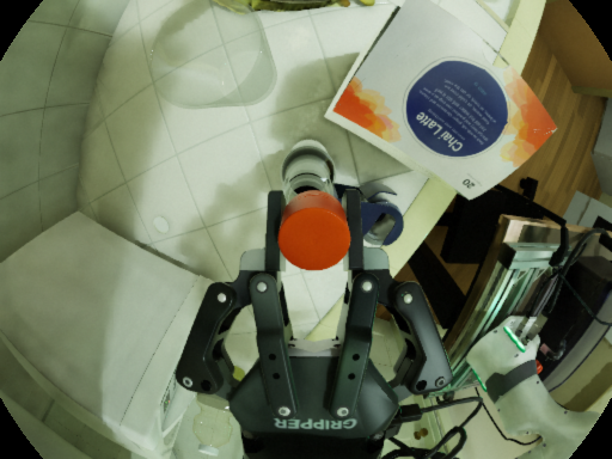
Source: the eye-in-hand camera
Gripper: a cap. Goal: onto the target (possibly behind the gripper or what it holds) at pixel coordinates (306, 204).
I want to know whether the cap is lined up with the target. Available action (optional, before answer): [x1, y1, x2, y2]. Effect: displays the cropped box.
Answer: [250, 150, 380, 280]
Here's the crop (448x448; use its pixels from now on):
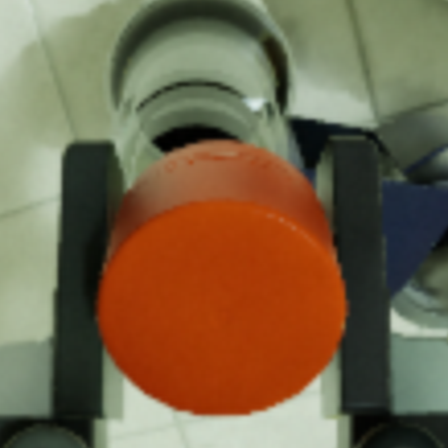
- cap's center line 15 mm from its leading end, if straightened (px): (222, 287)
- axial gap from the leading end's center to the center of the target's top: 7.5 mm
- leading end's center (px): (221, 242)
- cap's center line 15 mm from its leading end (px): (221, 290)
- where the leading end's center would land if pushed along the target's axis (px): (220, 223)
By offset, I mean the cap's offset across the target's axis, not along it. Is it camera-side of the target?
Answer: No.
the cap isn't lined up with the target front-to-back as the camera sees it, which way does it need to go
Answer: forward, toward the camera
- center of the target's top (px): (196, 190)
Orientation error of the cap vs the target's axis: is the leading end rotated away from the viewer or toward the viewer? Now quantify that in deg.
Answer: toward, 2°
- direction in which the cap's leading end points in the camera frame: [0.03, -0.46, 0.89]
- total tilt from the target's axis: 2°
